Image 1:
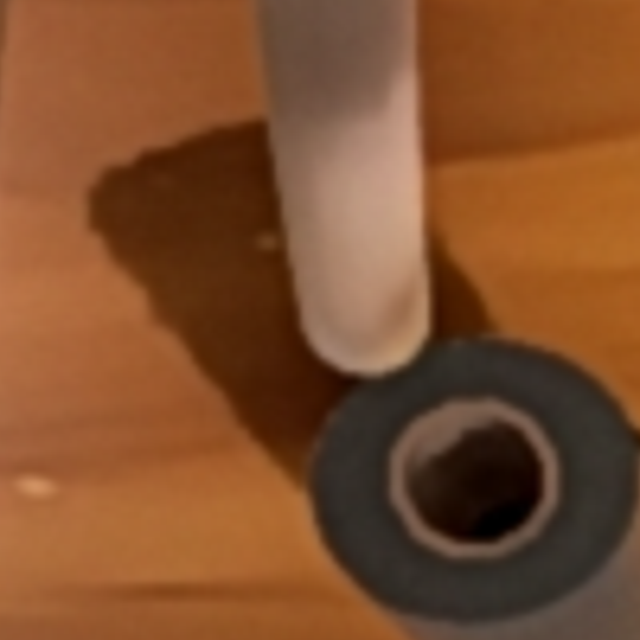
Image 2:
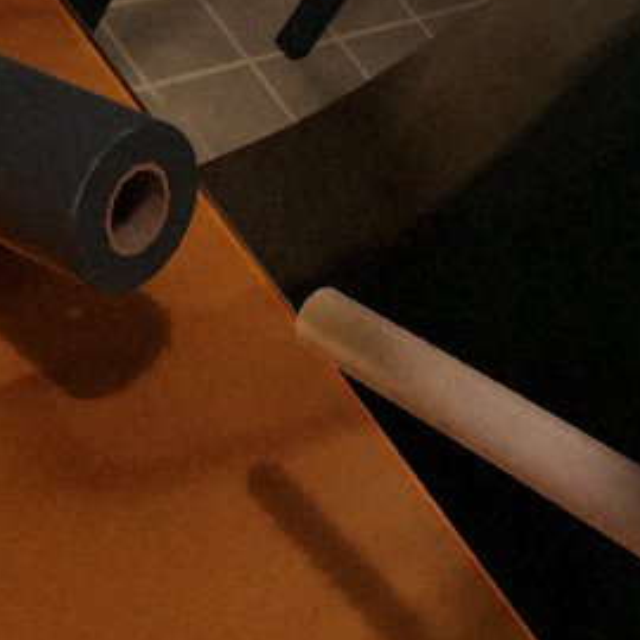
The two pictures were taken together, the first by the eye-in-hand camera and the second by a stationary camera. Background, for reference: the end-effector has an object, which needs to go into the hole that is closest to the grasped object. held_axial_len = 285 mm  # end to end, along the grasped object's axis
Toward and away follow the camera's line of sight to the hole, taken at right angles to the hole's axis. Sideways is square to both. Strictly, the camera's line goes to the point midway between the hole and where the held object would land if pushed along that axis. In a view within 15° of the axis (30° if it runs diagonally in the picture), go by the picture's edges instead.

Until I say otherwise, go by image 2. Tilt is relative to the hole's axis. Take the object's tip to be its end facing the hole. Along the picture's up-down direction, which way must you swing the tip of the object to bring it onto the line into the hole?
Downward

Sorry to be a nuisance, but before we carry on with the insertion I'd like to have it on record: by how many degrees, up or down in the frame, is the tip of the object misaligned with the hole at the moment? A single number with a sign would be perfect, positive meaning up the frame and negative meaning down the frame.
+3.6°

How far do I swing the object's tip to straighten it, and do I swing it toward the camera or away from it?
7.1°, toward the camera

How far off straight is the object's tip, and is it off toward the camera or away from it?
7.1°, away from the camera

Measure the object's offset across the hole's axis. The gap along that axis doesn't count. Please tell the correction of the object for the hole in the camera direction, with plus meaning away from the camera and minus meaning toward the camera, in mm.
-5.2 mm

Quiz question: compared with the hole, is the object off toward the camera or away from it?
Away from it

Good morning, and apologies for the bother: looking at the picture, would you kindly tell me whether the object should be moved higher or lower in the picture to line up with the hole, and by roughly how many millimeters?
Higher, by 3.1 mm
